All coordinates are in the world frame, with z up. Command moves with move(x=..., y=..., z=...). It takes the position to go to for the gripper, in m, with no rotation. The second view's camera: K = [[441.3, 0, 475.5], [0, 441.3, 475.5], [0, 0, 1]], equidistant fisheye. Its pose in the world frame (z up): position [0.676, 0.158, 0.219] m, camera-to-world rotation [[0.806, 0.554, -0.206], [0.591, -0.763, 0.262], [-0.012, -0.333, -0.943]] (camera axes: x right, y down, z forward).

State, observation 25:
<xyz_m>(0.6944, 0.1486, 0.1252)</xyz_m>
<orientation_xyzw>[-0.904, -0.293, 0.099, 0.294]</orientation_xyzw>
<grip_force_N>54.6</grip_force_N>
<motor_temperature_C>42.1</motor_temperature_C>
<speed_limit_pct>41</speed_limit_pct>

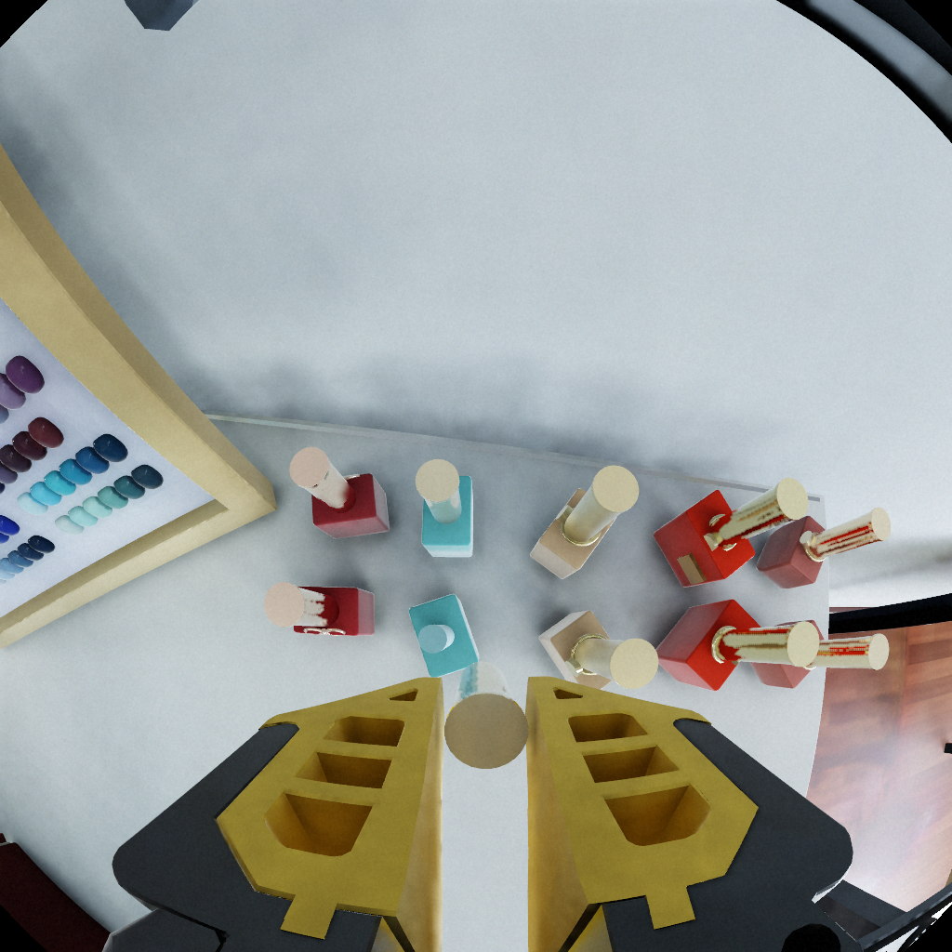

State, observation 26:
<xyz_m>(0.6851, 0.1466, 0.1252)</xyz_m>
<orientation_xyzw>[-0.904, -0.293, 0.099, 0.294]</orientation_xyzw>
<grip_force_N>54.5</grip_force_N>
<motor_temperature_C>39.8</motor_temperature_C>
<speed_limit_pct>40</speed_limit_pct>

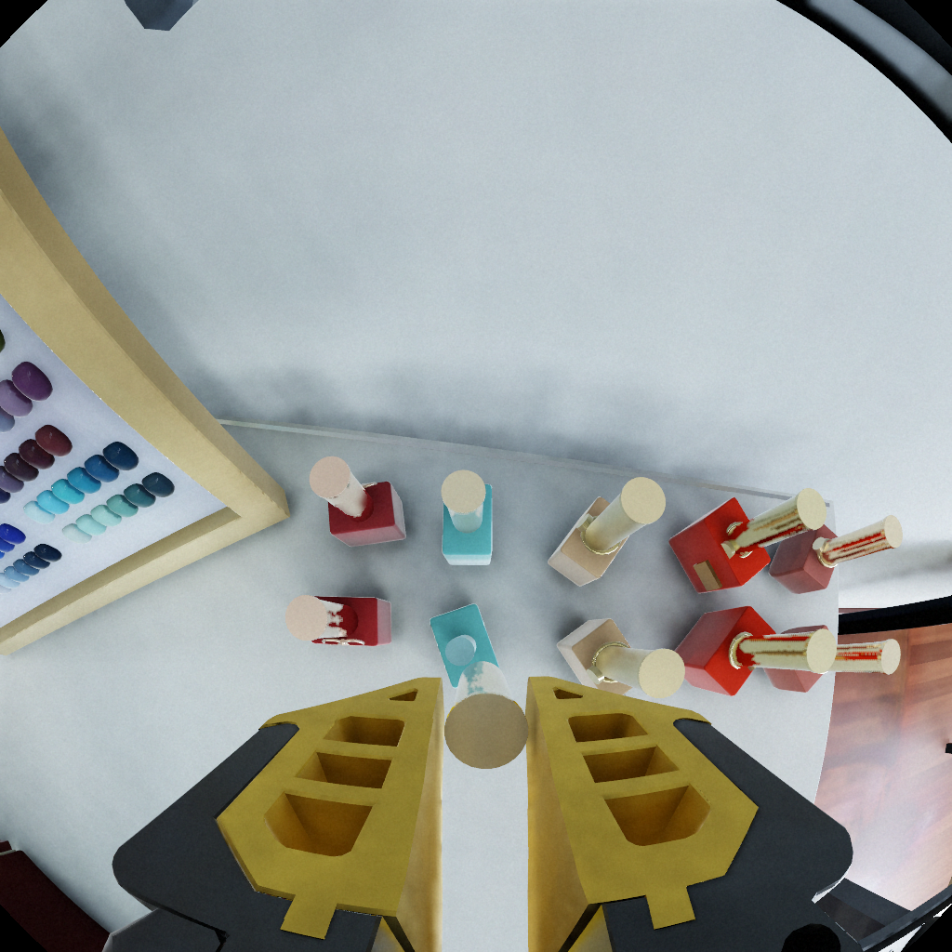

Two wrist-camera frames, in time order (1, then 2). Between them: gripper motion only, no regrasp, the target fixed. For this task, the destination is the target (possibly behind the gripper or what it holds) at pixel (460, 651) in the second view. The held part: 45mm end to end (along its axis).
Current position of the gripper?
(0.6851, 0.1466, 0.1252)
